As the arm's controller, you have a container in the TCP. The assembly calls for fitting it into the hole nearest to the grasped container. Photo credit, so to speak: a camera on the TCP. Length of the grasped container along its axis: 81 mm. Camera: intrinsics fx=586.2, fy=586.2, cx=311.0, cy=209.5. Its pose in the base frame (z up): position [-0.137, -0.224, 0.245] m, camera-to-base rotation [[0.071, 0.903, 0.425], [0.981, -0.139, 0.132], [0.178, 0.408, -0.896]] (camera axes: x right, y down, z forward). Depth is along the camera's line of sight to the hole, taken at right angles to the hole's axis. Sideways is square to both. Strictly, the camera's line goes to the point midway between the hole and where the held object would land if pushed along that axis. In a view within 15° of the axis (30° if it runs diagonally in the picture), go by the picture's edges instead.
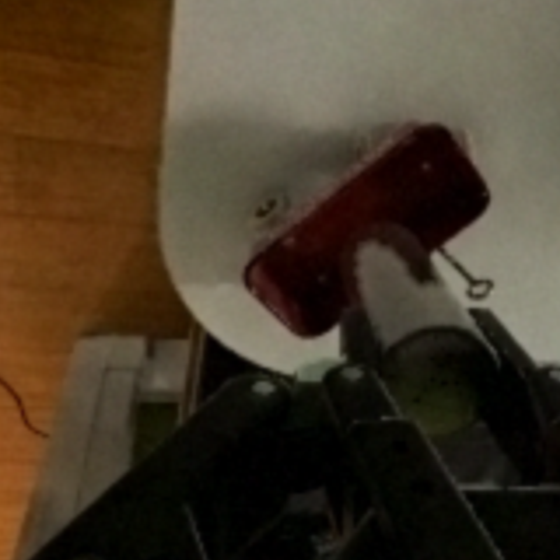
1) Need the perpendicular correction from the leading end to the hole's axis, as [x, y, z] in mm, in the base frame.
[0.0, 0.2, 0.0]
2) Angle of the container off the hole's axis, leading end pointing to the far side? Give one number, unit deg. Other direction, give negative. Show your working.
If it were straight, the container would be seen about 34° from end-on
It's seen about 23° from end-on
Its back end leans 34 - 23 = 11° to the near side, so its leading end points to the far side
So: 11
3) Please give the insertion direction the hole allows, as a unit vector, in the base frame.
[0.00, 0.00, -1.00]
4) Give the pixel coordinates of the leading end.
[380, 261]
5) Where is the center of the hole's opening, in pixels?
[368, 239]
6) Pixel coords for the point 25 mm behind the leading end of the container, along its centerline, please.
[393, 288]
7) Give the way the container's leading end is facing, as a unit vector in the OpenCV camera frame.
[-0.05, -0.28, 0.96]
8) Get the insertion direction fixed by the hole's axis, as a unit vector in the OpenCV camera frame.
[-0.18, -0.41, 0.90]
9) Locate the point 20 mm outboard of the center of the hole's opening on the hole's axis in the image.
[382, 263]
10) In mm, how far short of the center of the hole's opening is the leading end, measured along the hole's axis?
Can't tell exactly at this size: roughly 0 to 23 mm. A closer look would settle it.
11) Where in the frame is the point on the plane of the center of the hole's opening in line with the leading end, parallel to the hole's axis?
[368, 239]
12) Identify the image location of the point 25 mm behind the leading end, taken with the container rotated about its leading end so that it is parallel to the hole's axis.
[402, 297]
